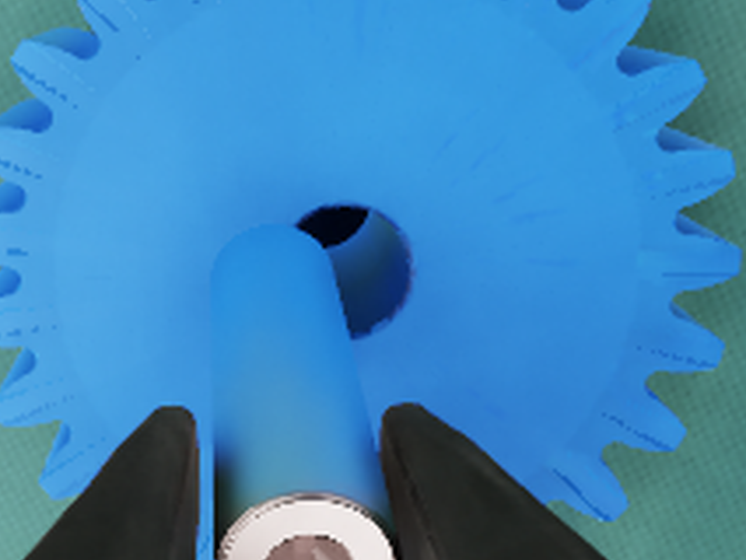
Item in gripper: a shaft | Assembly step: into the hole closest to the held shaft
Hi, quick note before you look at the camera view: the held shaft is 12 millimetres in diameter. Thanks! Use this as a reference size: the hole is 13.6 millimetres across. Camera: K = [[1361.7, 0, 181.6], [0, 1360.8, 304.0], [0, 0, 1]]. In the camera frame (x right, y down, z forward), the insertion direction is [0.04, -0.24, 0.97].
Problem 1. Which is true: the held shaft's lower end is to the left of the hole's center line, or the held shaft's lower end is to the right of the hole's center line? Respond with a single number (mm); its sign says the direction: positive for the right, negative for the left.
-7.7
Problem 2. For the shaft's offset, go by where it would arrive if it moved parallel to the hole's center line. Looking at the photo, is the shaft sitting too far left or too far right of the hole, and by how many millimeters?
Too far left, 7.7 mm
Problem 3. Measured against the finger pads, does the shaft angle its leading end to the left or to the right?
Left
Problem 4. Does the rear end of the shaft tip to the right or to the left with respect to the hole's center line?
Right
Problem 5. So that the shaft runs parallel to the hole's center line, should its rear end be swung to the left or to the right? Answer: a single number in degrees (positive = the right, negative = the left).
-2
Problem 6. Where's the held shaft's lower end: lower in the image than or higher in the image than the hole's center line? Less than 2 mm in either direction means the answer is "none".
none
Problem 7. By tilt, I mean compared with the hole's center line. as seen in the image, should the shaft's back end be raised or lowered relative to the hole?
it should be raised.
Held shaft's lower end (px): (271, 280)
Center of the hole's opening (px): (344, 272)
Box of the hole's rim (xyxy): [278, 207, 410, 335]
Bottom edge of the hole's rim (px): (342, 335)
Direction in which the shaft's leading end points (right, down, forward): [0.01, -0.39, 0.92]
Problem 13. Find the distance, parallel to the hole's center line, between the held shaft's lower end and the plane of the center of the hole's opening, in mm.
Can't tell exactly from nearly end-on: probably 0 to 15 mm. A side view would settle it.
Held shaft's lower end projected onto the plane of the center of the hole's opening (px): (269, 260)
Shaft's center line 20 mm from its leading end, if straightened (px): (276, 335)
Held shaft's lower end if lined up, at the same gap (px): (351, 293)
